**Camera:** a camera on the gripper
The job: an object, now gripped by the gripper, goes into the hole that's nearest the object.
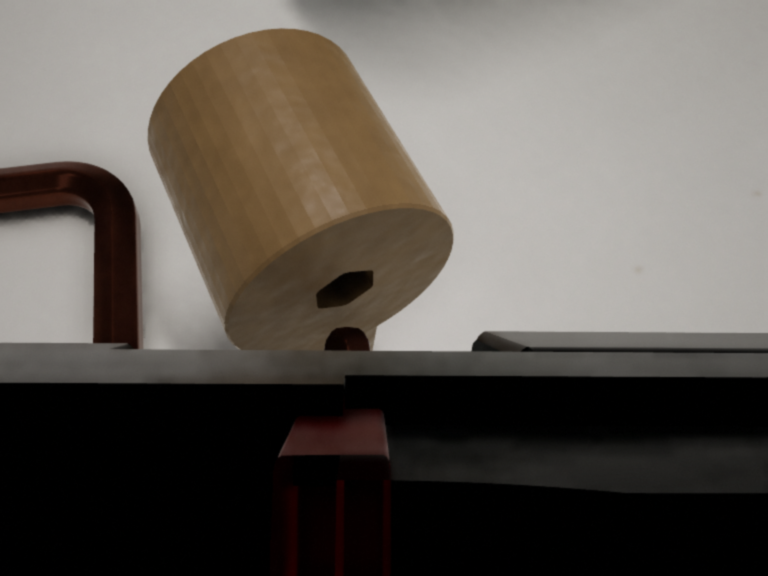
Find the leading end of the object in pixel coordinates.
x=347, y=329
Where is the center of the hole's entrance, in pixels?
x=345, y=289
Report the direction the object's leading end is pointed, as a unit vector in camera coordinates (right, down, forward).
[0.01, -0.96, 0.26]
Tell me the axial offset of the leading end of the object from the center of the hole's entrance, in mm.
5.4 mm
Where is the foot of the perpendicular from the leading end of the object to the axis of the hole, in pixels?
x=358, y=315
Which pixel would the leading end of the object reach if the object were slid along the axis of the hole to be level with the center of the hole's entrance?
x=335, y=304
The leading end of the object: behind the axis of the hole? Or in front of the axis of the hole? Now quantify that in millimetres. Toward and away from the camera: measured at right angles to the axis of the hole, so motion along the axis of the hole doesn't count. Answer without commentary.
behind, 3.3 mm
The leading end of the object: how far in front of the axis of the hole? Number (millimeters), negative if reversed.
-3.3
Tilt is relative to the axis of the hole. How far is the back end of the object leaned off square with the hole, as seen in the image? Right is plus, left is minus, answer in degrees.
-28°
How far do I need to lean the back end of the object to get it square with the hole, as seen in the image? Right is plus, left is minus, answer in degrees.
28°
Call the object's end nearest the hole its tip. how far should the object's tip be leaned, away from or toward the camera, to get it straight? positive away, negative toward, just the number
+10°
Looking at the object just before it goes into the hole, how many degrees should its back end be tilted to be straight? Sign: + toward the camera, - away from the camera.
+10°
